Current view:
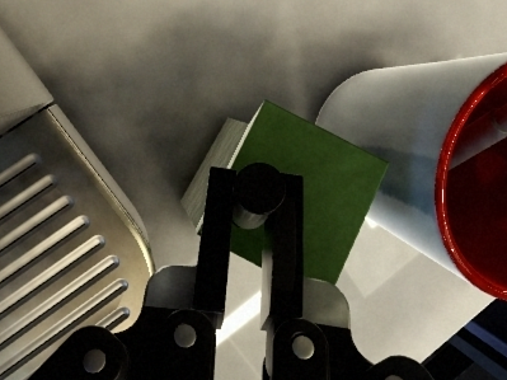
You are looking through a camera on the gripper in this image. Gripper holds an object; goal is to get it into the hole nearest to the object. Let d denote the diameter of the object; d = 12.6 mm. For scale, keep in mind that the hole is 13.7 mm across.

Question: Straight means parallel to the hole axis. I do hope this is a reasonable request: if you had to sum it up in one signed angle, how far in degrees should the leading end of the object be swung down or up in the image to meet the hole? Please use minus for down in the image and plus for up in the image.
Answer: +7°
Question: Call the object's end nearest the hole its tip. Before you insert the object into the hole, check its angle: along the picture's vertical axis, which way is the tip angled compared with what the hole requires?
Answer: Down
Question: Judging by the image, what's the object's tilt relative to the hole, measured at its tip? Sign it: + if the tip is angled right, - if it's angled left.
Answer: 3°
